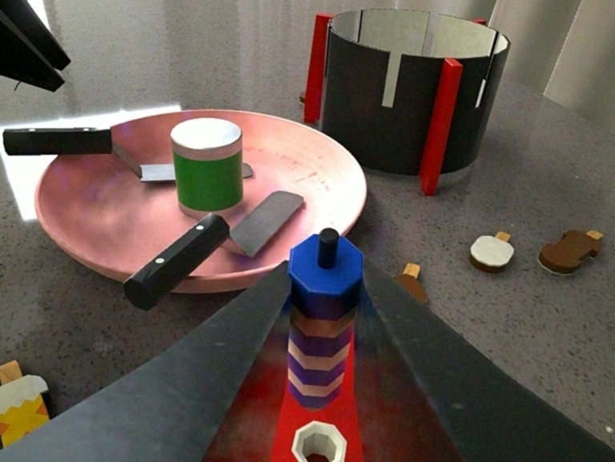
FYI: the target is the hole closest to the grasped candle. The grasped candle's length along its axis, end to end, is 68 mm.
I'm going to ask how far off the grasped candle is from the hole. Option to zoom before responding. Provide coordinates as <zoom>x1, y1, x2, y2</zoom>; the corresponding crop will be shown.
<zoom>220, 242, 440, 462</zoom>
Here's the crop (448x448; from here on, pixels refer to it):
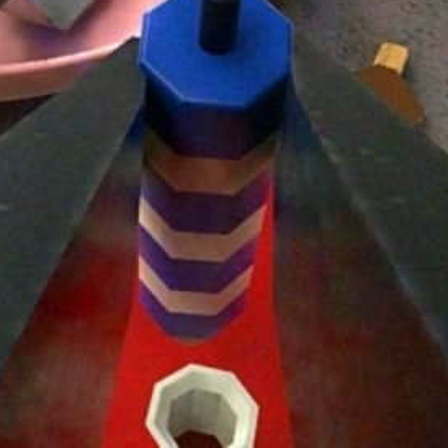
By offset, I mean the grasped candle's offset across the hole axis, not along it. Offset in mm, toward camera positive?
-3.8 mm
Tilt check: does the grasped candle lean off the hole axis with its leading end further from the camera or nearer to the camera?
Further
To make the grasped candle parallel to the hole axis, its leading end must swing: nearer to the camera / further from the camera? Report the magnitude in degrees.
15 degrees nearer
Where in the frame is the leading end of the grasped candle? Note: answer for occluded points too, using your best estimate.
(189, 322)
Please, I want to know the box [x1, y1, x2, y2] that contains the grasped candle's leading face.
[163, 296, 214, 348]
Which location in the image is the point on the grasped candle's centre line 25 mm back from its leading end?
(197, 237)
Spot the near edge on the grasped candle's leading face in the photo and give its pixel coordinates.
(185, 348)
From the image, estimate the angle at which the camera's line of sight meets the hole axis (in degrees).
30
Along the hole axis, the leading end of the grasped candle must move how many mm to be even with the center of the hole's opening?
14.1 mm
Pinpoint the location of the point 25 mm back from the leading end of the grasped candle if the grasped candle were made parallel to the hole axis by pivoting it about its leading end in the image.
(204, 186)
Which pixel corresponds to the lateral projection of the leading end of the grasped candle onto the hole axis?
(211, 353)
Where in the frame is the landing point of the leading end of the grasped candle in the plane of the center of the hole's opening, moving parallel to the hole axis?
(181, 385)
